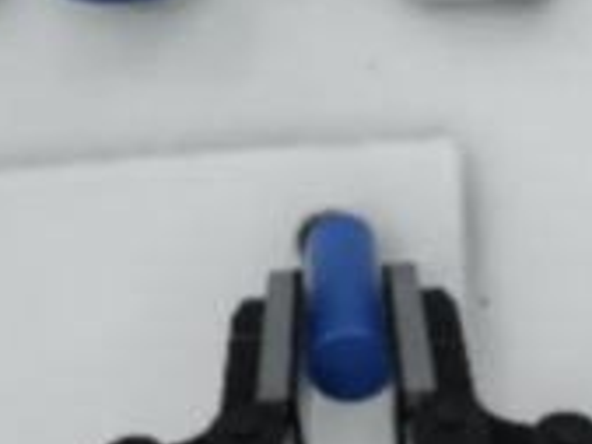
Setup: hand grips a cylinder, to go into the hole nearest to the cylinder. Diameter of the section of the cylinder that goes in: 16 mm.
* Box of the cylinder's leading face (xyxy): [306, 213, 376, 275]
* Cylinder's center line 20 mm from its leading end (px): (344, 287)
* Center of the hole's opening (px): (329, 243)
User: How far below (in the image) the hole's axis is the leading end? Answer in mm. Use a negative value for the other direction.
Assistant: 0.3
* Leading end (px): (341, 245)
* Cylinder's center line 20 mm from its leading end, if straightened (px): (339, 244)
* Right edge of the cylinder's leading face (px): (376, 244)
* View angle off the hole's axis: 2.1°
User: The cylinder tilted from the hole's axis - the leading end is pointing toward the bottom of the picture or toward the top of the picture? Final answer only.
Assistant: Up
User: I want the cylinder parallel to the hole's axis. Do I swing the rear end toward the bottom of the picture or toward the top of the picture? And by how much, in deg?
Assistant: 26.5° up
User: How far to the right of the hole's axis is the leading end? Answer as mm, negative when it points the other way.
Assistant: 3.0
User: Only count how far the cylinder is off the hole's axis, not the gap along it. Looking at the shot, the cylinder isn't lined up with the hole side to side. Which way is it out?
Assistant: Right
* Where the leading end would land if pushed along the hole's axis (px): (342, 245)
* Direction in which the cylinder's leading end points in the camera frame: [-0.09, -0.52, 0.85]
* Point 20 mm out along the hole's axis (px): (326, 243)
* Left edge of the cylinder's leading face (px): (306, 246)
